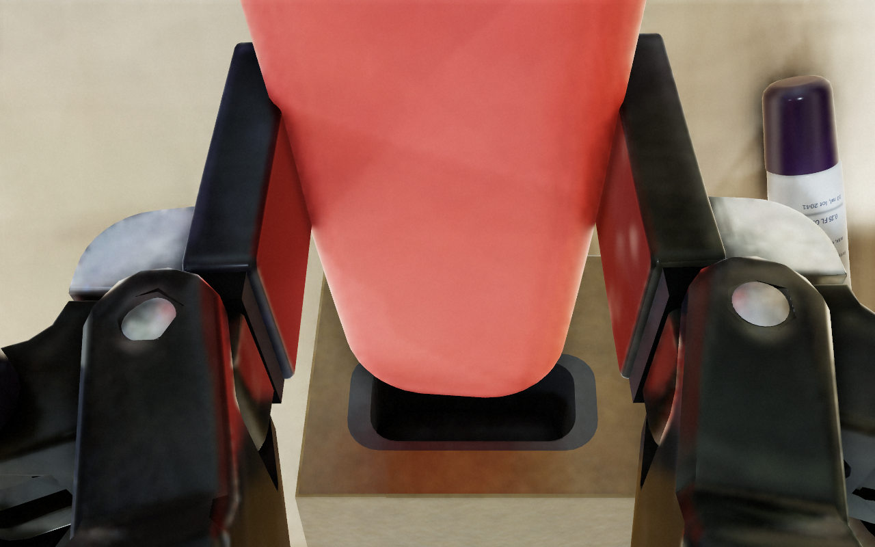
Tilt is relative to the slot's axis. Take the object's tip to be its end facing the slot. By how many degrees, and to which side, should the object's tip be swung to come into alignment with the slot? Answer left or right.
3 degrees, left

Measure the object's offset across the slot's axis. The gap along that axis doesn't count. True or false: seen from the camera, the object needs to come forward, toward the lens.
True

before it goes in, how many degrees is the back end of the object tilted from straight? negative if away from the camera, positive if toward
+6°

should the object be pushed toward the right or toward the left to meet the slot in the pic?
toward the right

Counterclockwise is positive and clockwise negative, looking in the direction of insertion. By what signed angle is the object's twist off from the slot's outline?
-6°

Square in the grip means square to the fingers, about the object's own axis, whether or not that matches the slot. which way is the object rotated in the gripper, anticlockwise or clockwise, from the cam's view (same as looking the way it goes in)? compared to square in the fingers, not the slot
clockwise
